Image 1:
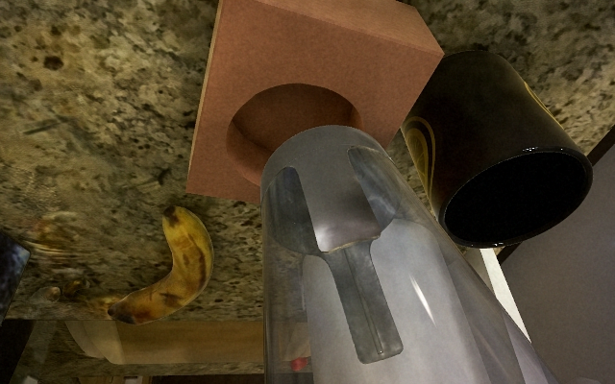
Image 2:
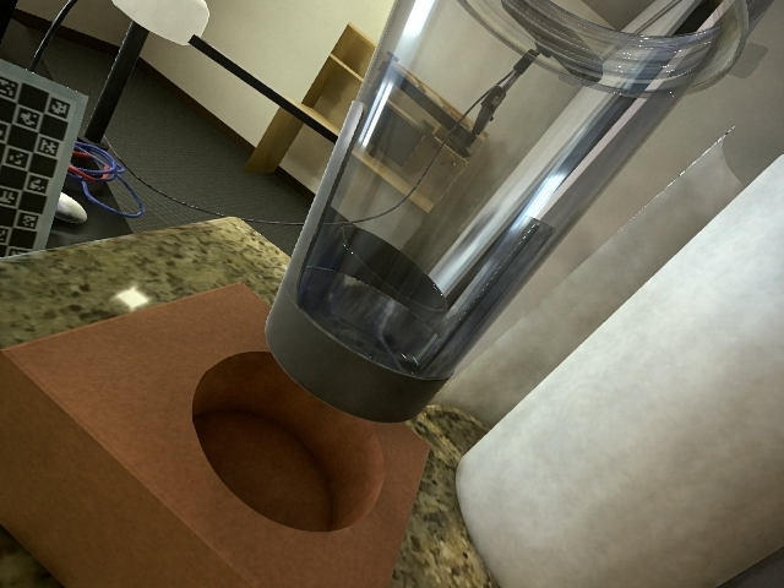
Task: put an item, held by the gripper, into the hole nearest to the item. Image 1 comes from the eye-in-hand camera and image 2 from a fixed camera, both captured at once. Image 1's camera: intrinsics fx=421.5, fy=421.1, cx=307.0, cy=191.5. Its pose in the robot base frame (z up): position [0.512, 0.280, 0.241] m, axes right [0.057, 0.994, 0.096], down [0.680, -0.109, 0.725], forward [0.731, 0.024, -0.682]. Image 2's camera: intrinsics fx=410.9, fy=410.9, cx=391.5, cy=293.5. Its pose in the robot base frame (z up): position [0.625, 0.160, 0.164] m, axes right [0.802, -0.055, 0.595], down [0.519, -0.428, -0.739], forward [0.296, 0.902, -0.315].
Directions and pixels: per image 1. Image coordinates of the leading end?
(324, 178)

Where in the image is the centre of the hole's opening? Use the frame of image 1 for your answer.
(296, 144)

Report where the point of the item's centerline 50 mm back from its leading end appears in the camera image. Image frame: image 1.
(347, 247)

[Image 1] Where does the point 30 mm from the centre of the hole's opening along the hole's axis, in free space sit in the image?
(300, 181)

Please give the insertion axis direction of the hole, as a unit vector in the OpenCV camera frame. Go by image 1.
[-0.10, -0.73, 0.68]

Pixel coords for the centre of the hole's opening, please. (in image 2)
(299, 427)

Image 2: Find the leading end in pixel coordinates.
(346, 362)

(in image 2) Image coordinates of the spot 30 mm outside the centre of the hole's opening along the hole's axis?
(343, 374)

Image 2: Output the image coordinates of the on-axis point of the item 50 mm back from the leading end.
(410, 254)

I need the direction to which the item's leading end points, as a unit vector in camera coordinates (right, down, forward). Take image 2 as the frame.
[-0.50, 0.83, 0.26]

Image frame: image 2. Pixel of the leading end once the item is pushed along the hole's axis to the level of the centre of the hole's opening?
(309, 407)

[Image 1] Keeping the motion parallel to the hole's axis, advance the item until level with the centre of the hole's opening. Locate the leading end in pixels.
(318, 145)

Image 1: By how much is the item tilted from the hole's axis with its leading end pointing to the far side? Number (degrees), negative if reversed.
6

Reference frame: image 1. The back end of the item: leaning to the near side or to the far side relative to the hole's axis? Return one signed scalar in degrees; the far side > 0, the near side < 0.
-6

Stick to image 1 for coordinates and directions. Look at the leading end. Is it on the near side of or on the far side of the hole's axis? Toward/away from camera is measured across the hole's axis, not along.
Far side

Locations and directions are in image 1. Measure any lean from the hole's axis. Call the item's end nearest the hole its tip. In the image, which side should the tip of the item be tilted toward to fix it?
Right

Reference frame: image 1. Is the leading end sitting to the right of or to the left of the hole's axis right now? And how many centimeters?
Right, 1.3 cm

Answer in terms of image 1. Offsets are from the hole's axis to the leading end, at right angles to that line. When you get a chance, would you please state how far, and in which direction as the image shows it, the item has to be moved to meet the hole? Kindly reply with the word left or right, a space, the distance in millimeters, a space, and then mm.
left 13 mm

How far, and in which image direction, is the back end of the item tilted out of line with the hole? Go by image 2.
8° to the left

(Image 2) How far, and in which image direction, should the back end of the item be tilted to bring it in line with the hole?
8° to the right
